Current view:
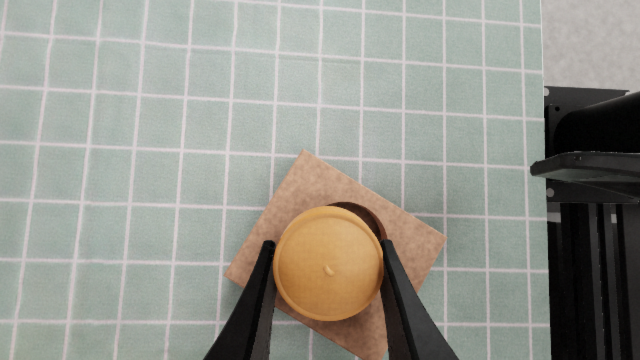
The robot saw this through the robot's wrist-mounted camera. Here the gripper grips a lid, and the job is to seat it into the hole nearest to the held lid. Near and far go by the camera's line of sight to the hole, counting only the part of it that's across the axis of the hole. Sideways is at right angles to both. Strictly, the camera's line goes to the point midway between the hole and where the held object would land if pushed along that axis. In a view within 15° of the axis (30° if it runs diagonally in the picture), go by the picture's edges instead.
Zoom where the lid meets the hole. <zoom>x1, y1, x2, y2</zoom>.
<zoom>230, 150, 440, 360</zoom>
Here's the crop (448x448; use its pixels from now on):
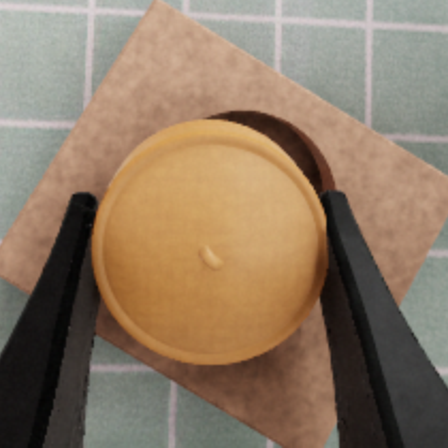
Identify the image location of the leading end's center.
(208, 223)
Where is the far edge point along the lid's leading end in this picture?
(253, 313)
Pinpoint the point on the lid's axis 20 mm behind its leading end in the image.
(210, 255)
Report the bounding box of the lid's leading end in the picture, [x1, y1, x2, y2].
[104, 120, 312, 323]
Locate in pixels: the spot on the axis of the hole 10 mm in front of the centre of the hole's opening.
(249, 214)
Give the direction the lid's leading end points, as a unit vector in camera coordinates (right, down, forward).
[0.00, -0.06, 1.00]
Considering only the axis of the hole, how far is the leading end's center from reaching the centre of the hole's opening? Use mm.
14.6 mm
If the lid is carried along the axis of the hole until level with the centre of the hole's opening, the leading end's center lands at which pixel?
(204, 210)
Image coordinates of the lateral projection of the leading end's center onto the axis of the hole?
(251, 219)
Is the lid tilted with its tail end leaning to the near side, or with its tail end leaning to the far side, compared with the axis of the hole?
far side
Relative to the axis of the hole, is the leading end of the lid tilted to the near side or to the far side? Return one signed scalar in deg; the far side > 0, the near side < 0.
-5.0
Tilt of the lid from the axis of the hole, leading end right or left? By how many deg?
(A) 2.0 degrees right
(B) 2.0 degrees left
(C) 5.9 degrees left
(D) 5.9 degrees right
D
